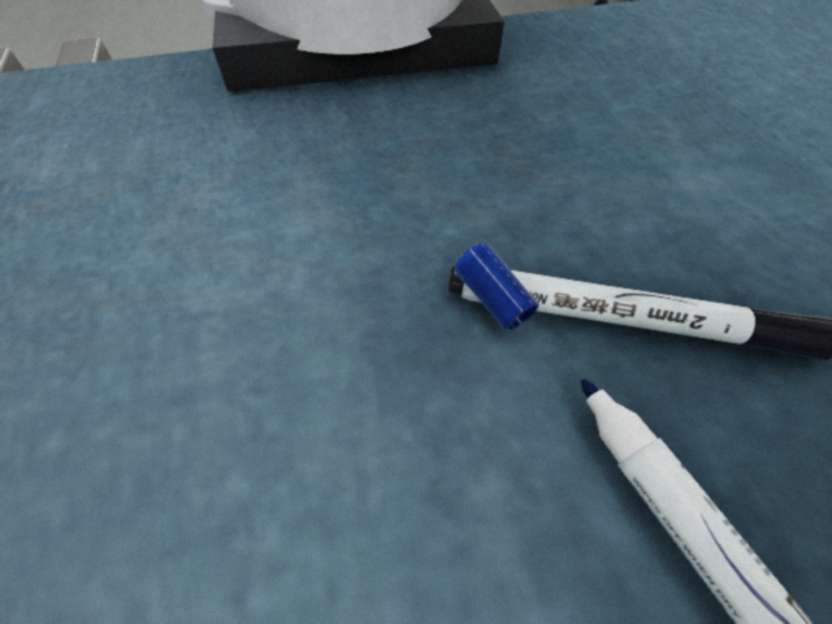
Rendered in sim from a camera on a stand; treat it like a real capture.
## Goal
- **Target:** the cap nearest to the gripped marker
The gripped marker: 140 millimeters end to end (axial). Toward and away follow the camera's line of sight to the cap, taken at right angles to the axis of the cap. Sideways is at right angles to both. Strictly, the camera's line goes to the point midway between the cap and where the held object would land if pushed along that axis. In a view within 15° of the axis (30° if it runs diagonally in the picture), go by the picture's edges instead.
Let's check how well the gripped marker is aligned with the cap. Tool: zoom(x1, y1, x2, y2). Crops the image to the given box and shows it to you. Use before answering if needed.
zoom(460, 270, 670, 480)
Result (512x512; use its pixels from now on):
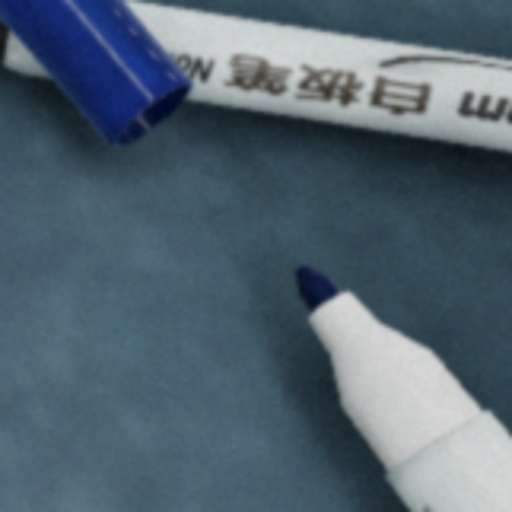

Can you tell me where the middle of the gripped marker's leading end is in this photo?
(299, 268)

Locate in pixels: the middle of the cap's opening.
(153, 116)

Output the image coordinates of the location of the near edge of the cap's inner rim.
(146, 108)

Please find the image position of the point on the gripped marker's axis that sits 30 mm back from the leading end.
(460, 473)

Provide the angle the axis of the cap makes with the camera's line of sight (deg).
78°

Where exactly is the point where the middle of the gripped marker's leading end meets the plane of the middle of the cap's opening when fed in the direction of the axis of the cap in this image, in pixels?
(159, 105)

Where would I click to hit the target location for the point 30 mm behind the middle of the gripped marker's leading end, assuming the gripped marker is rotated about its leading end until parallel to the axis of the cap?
(467, 464)

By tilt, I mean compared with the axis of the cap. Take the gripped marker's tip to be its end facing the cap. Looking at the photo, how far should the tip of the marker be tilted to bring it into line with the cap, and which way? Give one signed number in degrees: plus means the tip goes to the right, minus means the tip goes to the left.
-3°
